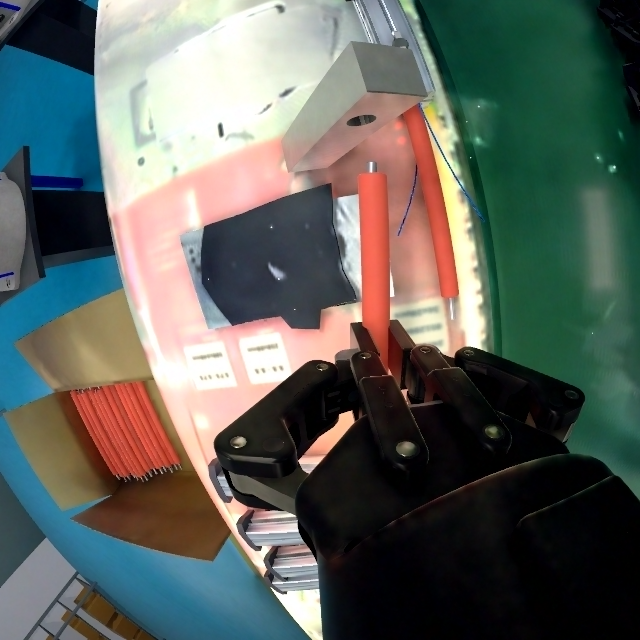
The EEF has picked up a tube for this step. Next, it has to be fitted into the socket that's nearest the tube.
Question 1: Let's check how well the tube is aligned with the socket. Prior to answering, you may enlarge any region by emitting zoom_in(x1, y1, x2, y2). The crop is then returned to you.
zoom_in(270, 60, 470, 260)
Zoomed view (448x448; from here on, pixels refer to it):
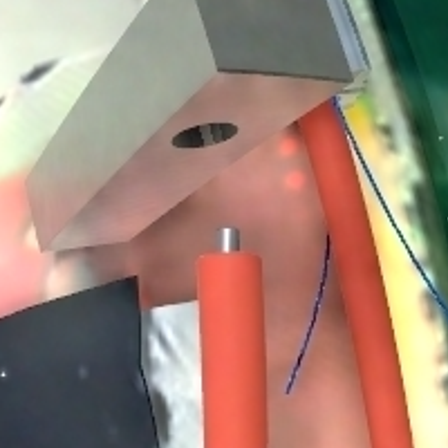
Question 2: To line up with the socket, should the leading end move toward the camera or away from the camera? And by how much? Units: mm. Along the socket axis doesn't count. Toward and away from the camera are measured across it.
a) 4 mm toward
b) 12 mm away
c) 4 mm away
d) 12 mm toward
a
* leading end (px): [227, 228]
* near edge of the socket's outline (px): [201, 124]
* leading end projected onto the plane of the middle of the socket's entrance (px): [205, 141]
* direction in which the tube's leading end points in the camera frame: [-0.05, -0.96, -0.28]
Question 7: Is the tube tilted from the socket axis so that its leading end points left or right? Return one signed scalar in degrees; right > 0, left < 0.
10
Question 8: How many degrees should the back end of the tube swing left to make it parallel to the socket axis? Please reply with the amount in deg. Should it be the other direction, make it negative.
-10
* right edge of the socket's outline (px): [238, 128]
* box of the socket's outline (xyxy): [171, 122, 238, 148]
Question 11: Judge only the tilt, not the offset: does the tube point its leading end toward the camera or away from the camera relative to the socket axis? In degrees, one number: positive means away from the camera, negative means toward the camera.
0
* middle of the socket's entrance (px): [204, 135]
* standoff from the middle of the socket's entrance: 22 mm
